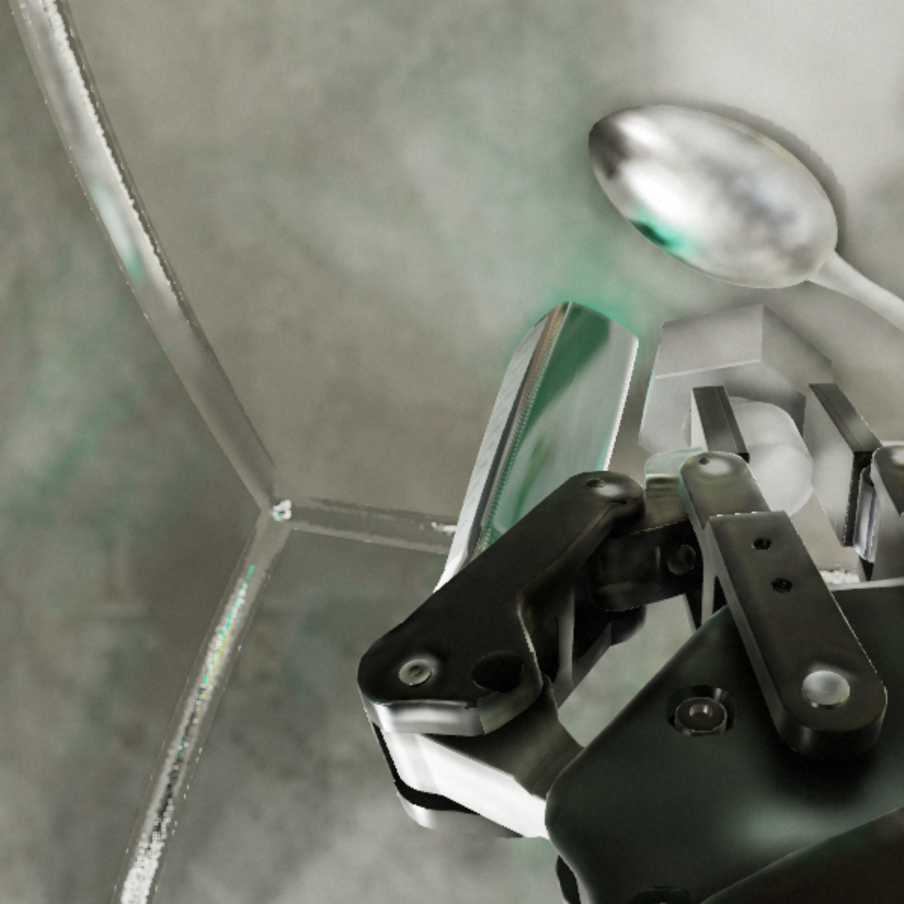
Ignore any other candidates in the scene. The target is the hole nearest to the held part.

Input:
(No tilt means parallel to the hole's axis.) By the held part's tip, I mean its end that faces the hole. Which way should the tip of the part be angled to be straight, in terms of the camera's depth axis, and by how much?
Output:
Toward the camera, 17.4°
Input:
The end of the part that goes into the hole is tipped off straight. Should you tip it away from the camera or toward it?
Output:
toward
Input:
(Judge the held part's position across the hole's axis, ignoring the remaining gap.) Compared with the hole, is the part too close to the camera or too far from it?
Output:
Too close
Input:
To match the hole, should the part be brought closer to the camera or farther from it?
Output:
Farther
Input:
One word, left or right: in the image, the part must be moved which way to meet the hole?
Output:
left
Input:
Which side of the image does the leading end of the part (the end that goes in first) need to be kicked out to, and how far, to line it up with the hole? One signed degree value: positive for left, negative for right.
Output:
-14.0°
